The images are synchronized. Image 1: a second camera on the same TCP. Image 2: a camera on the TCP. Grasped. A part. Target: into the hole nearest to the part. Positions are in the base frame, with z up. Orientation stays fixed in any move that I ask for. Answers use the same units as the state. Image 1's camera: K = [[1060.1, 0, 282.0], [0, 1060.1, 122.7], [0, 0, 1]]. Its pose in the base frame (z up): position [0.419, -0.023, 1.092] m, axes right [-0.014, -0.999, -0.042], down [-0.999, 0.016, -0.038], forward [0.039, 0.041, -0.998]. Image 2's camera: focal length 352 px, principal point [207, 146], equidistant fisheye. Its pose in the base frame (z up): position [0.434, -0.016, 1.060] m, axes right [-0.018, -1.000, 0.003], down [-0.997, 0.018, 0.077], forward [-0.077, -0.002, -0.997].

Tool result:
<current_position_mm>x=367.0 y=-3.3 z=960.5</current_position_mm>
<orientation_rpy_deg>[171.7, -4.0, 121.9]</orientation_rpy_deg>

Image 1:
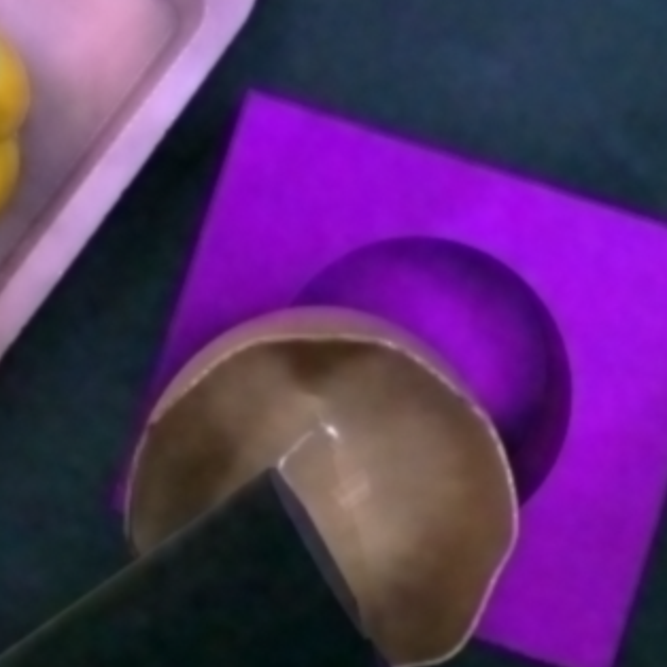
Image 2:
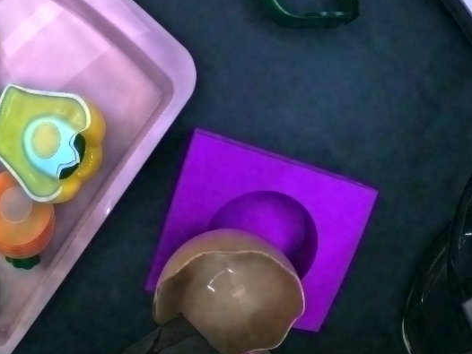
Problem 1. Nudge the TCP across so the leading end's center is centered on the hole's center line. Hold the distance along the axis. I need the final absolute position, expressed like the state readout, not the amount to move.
x=368.4 y=-17.7 z=960.5
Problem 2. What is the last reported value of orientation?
[171.7, -4.0, 121.9]
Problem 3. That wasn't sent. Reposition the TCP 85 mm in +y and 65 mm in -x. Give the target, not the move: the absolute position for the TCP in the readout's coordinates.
x=302.0 y=81.7 z=960.5
